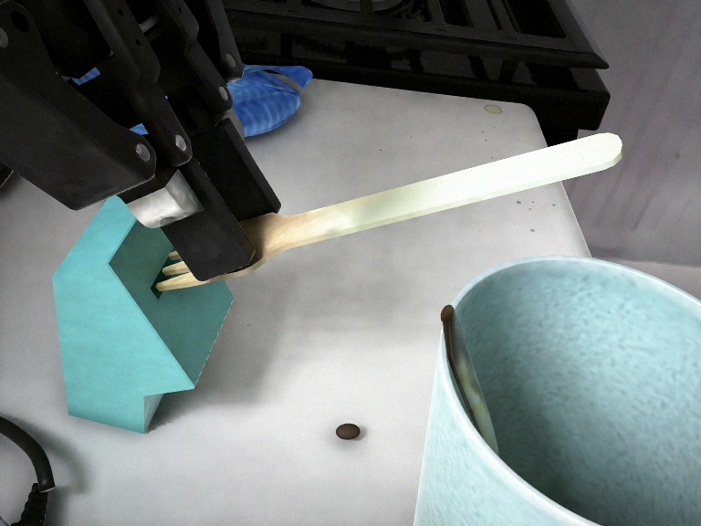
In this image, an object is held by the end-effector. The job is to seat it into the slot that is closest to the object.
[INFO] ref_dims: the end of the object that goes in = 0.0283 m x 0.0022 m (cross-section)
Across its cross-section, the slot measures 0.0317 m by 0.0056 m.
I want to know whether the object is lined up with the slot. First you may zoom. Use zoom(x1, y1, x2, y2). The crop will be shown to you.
zoom(10, 50, 430, 470)
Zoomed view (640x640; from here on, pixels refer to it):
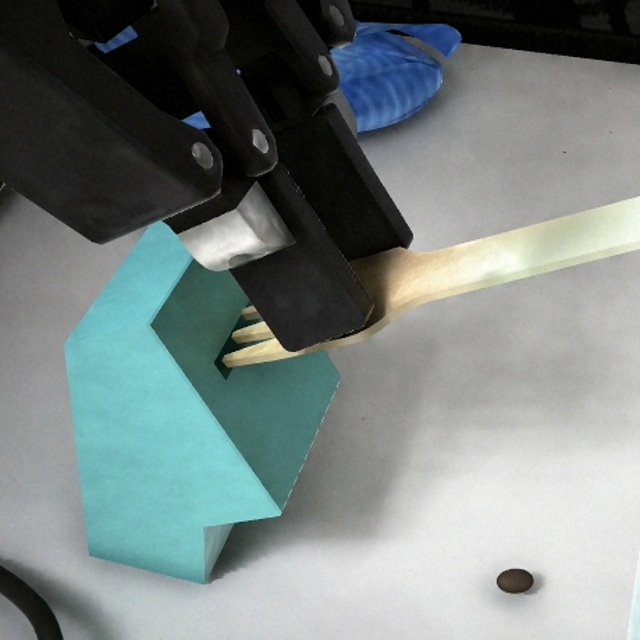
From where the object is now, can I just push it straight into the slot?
Not yet. Turn the object 6.6° clockwise, as seen from its back end. Shift the object 2.2 mm away from the camera. Then slide it straight in.
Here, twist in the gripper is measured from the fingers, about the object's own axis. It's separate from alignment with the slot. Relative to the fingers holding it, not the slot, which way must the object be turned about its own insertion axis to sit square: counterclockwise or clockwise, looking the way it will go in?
Clockwise
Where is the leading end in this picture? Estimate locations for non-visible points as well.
[239, 326]
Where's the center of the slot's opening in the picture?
[244, 327]
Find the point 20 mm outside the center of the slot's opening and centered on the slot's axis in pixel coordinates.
[316, 312]
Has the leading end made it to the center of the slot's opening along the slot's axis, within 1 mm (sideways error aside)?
yes
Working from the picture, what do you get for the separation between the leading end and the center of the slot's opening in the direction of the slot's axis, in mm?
0.3 mm
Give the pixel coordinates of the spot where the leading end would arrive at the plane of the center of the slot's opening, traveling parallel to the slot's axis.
[238, 326]
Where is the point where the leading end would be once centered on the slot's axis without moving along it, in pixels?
[245, 327]
